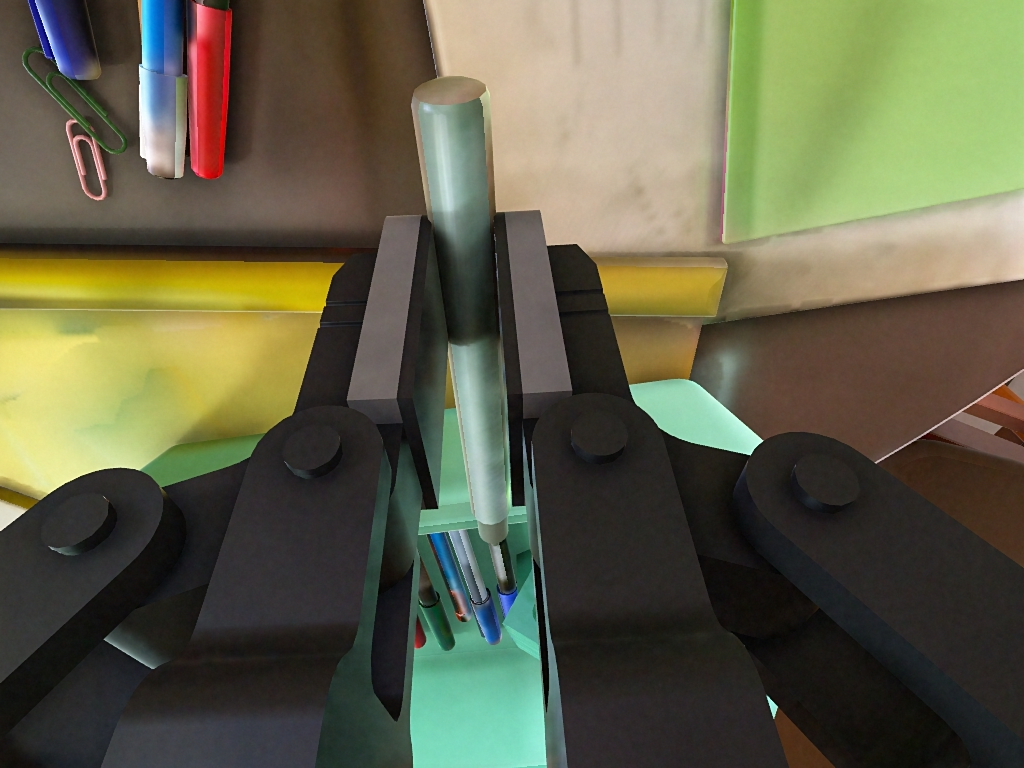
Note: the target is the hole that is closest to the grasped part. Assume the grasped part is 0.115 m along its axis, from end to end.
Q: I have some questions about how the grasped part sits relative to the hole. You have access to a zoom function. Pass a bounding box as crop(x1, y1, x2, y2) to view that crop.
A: crop(380, 430, 620, 670)
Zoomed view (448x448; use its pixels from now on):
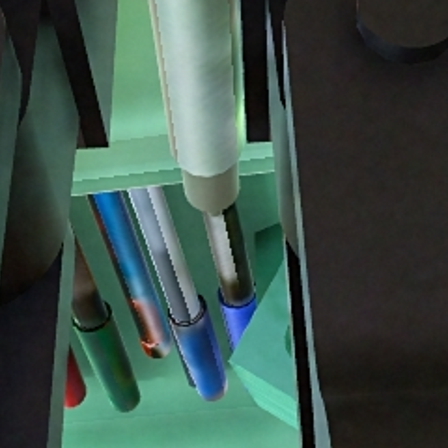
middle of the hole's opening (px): (308, 338)
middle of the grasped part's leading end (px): (214, 212)
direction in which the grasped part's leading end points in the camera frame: [0.02, 0.68, 0.73]
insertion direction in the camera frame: [0.15, 0.57, 0.81]
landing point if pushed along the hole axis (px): (285, 357)
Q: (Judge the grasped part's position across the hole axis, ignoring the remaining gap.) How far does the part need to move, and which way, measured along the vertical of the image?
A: 3.6 mm toward the top
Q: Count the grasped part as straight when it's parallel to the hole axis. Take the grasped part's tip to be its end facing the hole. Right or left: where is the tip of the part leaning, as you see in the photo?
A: left
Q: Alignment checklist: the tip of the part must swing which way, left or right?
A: right
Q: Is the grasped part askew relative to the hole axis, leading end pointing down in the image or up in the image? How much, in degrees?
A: 7.5° down
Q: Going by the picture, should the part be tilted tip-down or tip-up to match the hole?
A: tip-up
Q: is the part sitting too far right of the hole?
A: no
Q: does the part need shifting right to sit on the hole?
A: yes
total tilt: 10.2°
